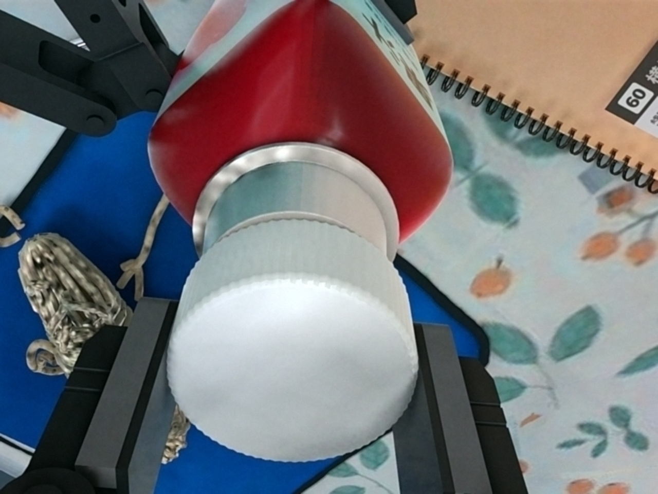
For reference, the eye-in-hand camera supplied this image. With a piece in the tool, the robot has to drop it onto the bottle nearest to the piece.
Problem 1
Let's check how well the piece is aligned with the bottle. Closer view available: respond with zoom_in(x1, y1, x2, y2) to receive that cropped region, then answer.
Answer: zoom_in(130, 110, 470, 450)
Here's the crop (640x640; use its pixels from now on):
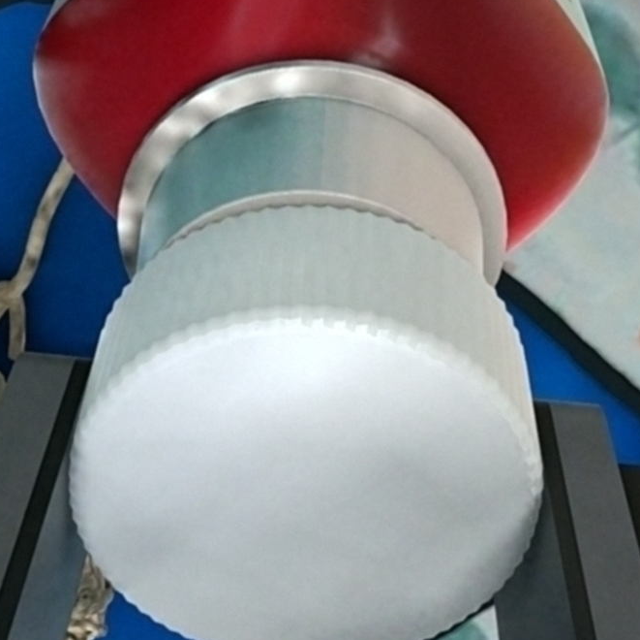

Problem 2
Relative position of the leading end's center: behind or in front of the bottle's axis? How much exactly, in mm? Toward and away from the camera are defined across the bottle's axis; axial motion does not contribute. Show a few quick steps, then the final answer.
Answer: Leading end at (311, 388), bottle at (307, 340)
Gap along the axis ≈ 1.1 mm
Pushed straight on, it lands at (312, 380)
Its miss has a component of 40.2 px away from the viewer
Scale that way ≈ 8.18 px/mm
Offset = 40.2 / 8.18 = 4.9 mm
So: Behind, 4.9 mm

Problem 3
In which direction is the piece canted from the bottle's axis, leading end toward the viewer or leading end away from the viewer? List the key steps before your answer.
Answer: Leading end at (311, 388)
10 mm back along its center line: (308, 458)
If it were straight, that would be at (307, 461)
The difference has a component of 2.7 px toward the viewer
At about 8.25 px/mm, that's 2.7 / 8.25 = 0.3 mm
Its tail end leans asin(0.3 / 10) = 2° that way, so its leading end points away from the viewer
So: Away

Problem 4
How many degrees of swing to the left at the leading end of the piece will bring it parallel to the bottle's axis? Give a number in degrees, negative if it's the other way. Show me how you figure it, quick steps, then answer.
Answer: Leading end at (311, 388)
10 mm back along its center line: (308, 458)
If it were straight, that would be at (307, 461)
The difference has a component of 1.1 px to the right
At about 11.26 px/mm, that's 1.1 / 11.26 = 0.1 mm
Its tail end leans asin(0.1 / 10) = 1° that way, so its leading end points to the left
So: -1
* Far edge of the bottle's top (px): (298, 469)
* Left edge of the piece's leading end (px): (96, 375)
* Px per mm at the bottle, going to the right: 10.7
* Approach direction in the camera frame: [0.00, -0.57, 0.82]
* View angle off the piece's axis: 39°
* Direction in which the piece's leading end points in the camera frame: [-0.01, -0.54, 0.84]
